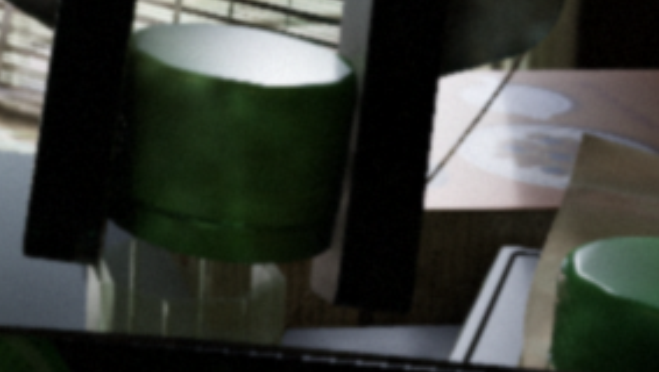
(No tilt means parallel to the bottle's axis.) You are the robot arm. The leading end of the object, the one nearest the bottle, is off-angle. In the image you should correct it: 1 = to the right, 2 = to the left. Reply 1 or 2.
1
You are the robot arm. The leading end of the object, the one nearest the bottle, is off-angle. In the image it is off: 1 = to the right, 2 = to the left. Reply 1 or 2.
2
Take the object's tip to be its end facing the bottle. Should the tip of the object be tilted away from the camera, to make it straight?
No
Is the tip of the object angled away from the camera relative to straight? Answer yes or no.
yes
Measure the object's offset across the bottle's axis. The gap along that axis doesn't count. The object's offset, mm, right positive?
3.1 mm
